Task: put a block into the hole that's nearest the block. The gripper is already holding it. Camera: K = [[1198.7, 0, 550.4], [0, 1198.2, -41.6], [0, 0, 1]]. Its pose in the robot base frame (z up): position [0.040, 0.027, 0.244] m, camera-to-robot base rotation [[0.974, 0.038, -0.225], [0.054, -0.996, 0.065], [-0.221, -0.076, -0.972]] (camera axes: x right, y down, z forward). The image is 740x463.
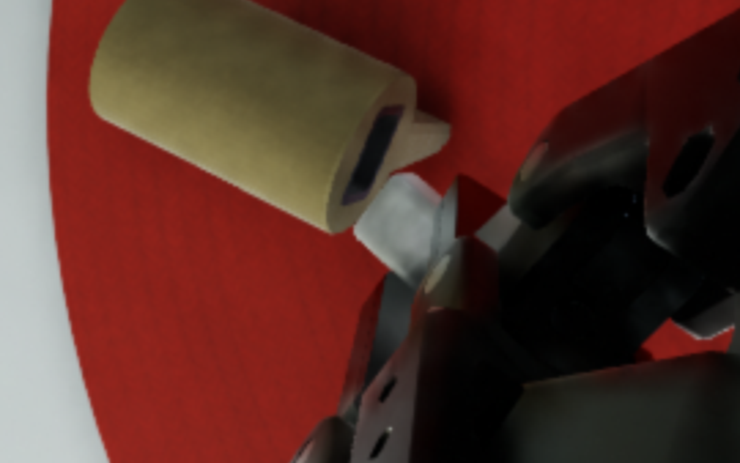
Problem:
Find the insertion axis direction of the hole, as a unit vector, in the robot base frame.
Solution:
[-0.94, 0.35, 0.00]
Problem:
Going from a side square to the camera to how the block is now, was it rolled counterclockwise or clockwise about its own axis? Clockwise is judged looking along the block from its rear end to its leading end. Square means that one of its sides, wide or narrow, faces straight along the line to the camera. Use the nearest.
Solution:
counterclockwise
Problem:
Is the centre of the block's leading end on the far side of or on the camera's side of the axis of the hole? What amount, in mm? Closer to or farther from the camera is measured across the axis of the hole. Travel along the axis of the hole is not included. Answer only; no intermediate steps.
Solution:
0.6 mm to the camera's side
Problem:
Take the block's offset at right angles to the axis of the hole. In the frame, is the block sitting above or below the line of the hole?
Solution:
Below
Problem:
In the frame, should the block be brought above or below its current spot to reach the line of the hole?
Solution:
Above
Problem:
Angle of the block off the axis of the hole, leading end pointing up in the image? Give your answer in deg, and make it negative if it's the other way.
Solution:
14
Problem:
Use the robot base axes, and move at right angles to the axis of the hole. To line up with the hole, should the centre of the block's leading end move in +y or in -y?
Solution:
+y
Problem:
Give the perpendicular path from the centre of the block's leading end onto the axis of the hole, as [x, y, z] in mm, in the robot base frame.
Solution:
[1.9, 5.1, -2.0]
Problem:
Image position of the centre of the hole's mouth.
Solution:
(373, 154)
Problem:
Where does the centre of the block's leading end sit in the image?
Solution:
(380, 200)
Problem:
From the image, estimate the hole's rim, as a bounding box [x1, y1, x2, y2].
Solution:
[345, 113, 400, 196]
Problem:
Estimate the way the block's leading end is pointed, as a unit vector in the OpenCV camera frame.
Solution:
[-0.76, -0.58, 0.30]
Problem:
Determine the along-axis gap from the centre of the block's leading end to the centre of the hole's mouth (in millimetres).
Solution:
4.6
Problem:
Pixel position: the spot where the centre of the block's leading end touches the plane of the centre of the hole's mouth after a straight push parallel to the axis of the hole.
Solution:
(355, 187)
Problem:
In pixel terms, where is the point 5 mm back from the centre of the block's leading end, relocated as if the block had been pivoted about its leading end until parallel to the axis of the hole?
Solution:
(408, 213)
